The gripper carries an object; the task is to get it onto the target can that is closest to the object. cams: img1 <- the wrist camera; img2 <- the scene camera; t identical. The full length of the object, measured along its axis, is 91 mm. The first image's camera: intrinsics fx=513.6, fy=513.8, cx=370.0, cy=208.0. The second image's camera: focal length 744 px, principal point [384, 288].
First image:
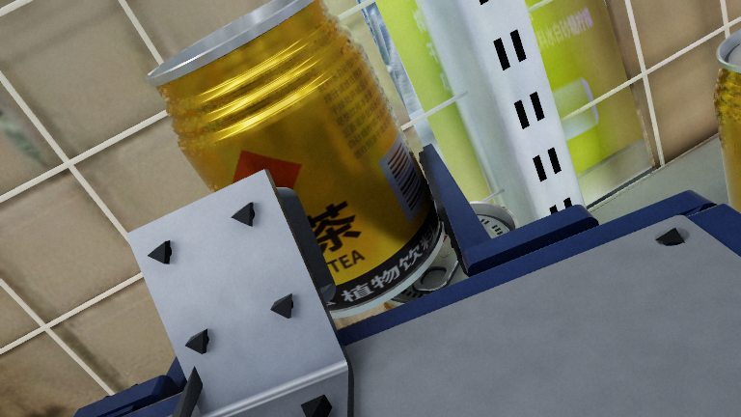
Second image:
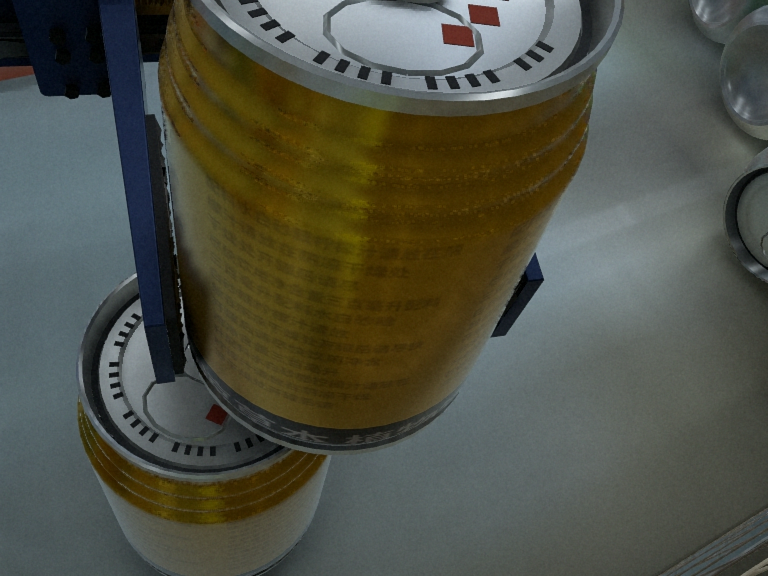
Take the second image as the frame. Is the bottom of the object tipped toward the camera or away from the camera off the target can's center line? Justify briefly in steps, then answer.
If it were straight, the object would be seen about 31° from end-on
It's seen about 33° from end-on
Its tail end leans 33 - 31 = 2° away from the camera, so its bottom points toward the camera
Final answer: toward

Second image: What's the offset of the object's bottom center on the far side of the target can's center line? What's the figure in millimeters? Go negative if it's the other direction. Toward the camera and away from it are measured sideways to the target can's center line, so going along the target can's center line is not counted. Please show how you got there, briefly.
The second image: bottom at [334, 320], target can at [211, 353]
The first image: bottom at [364, 253], target can at [441, 247]
Let g be the gap along the axis, d the offset away from the second image's camera, and s the offset to the right in the second image
s ≈ 27.1 mm
In the second image it looks 5.1 mm out along the axis: 0.47 g + 0.87 d - 0.14 s = 5.1
In the first image it looks 9.8 mm out along the axis: 0.84 g - 0.52 d + 0.15 s = 9.8
Solving: g = 9.9 mm, d = 4.9 mm
Final answer: 4.9
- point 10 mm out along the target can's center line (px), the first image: [431, 226]
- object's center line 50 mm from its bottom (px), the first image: [299, 143]
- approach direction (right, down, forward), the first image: [0.42, 0.80, 0.43]
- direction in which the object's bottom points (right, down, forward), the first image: [0.43, 0.78, 0.46]
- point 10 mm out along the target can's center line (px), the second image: [210, 331]
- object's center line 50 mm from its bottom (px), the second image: [363, 166]
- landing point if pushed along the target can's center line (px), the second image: [330, 341]
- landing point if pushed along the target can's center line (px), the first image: [375, 273]
